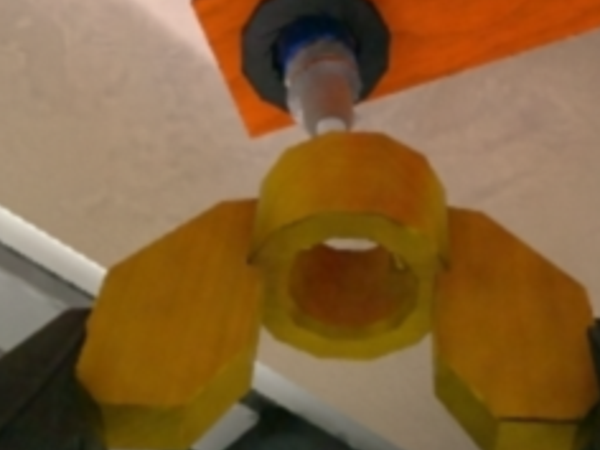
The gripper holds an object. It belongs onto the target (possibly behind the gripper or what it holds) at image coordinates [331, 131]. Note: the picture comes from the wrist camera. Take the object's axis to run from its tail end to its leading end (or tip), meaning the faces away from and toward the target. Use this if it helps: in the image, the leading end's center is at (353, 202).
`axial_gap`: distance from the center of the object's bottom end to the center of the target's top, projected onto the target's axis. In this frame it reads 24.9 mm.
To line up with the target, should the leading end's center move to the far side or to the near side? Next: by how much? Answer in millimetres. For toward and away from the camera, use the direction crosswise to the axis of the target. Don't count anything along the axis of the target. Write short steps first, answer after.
Leading end at (353, 202), target at (331, 131)
Gap along the axis ≈ 24.9 mm
Pushed straight on, it lands at (332, 94)
Its miss has a component of 35.6 px to the near side
Scale that way ≈ 5.72 px/mm
Offset = 35.6 / 5.72 = 6.2 mm
Answer: far side, 6.2 mm
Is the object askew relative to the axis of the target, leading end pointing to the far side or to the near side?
near side
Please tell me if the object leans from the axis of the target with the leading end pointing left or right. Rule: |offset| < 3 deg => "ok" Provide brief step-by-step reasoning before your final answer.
Leading end at (353, 202)
30 mm back along its center line: (340, 427)
If it were straight, that would be at (392, 411)
The difference has a component of 54.7 px left
At about 11.11 px/mm, that's 54.7 / 11.11 = 4.9 mm
Its tail end leans asin(4.9 / 30) = 9° that way, so its leading end points right
Answer: right
